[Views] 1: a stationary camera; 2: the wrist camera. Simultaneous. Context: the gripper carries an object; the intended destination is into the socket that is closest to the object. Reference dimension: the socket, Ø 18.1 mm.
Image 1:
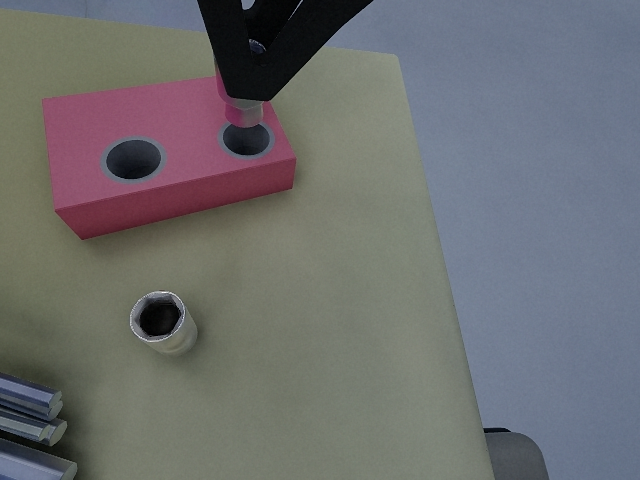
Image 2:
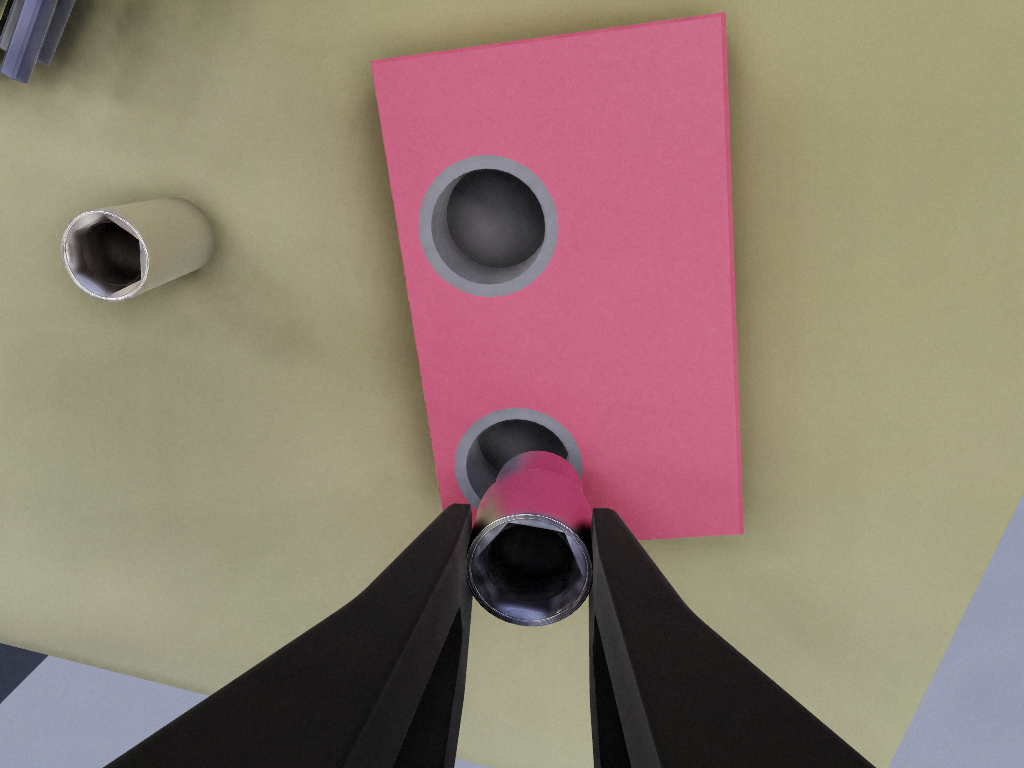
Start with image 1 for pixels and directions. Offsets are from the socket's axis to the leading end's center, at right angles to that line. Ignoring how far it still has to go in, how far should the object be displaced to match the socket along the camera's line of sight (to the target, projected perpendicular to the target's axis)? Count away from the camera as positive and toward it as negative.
-4.0 mm
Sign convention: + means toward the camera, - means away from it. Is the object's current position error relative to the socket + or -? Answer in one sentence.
The error is -.
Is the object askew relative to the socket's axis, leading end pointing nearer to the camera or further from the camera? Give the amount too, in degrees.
0 deg
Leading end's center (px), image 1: (244, 114)
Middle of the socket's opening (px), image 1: (246, 137)
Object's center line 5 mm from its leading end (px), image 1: (243, 103)
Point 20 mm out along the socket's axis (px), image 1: (244, 96)
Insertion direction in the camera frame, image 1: [-0.15, 0.46, 0.87]
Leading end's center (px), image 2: (538, 490)
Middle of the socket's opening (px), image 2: (518, 468)
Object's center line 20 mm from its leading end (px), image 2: (530, 553)
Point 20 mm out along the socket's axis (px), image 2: (507, 523)
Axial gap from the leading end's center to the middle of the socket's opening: 8.3 mm
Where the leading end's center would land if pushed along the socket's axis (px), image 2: (541, 469)
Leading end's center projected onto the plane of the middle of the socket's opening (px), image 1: (244, 130)
